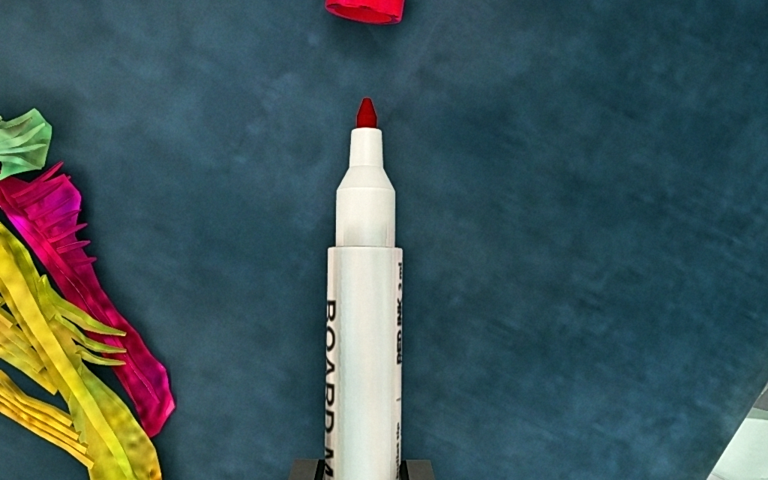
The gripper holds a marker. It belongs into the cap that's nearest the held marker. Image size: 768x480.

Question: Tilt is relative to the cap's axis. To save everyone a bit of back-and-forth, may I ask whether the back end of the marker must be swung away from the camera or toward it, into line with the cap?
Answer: Away
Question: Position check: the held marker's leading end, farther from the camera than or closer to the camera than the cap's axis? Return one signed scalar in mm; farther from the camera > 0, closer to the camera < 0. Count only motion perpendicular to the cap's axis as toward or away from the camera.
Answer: -7.1
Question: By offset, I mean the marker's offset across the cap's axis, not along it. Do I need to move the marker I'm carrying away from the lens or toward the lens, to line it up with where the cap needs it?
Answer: I need to move it away from the lens.
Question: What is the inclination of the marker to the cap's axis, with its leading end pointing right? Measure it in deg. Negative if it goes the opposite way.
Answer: -8.0
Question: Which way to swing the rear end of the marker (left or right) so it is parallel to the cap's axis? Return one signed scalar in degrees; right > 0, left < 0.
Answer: -8.0
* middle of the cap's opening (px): (363, 14)
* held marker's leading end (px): (366, 98)
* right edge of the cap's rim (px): (391, 19)
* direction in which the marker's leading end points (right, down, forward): [0.01, -1.00, 0.07]
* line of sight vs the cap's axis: 78.8°
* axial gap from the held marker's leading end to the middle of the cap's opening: 18.5 mm
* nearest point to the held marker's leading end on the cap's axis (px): (350, 98)
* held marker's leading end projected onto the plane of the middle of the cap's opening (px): (380, 10)
